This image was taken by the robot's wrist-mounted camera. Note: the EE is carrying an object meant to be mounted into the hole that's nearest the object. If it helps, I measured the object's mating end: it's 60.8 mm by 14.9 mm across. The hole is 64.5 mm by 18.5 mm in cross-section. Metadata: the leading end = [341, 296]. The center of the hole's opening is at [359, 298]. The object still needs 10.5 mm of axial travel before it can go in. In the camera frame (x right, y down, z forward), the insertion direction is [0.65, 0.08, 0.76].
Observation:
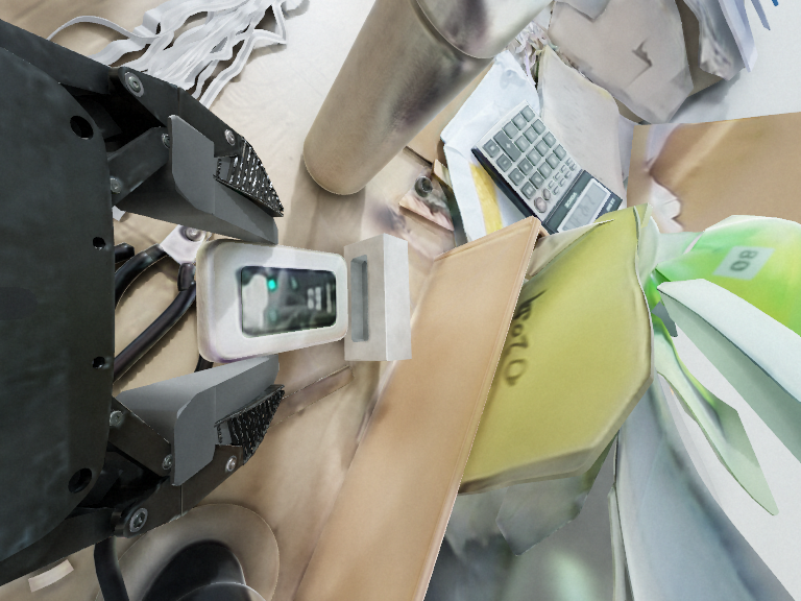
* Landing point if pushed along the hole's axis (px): [352, 298]
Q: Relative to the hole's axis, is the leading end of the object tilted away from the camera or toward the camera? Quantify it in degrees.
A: Away, 9 deg
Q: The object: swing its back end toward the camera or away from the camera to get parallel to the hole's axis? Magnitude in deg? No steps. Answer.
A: Away, 9 deg
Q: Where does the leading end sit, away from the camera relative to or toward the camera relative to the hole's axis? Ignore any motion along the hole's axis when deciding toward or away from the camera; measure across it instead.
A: Away
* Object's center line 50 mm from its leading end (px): [284, 298]
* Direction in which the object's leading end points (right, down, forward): [0.53, -0.03, 0.85]
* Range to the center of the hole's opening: 24.2 cm
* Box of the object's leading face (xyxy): [333, 261, 349, 331]
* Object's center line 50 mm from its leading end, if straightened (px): [277, 289]
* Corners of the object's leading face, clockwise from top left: [333, 262], [348, 261], [349, 331], [335, 330]
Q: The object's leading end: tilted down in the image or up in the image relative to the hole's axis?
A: Up
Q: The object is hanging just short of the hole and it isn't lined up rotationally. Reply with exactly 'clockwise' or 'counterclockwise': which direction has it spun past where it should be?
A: clockwise
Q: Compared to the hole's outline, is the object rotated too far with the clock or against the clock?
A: with
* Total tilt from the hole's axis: 10 deg
